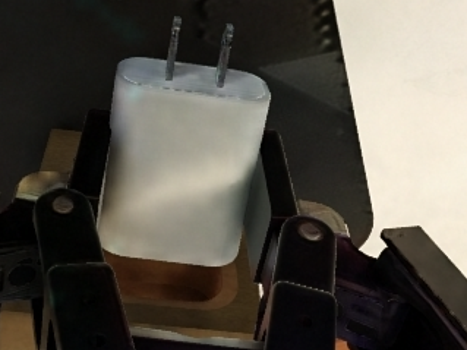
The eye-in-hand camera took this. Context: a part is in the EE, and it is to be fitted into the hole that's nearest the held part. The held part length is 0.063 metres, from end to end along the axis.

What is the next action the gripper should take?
Swing the part's tail end 7° toward the camera, pivoting on its leading end. Shift the part 2 mm left and 4 mm away from the camera. Then guide it straight in.

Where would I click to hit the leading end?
[166, 238]

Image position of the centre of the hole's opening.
[153, 267]

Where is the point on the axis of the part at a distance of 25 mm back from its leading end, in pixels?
[180, 157]

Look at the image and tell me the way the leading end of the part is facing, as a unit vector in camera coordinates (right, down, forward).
[-0.15, 0.92, 0.36]

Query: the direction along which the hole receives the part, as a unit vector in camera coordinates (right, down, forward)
[-0.13, 0.88, 0.46]

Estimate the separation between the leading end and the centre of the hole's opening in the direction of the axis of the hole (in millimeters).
14 mm

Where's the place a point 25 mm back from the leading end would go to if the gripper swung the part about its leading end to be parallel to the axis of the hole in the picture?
[178, 162]

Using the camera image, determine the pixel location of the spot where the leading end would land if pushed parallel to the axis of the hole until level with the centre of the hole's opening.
[160, 278]

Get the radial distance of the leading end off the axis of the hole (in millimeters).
5 mm
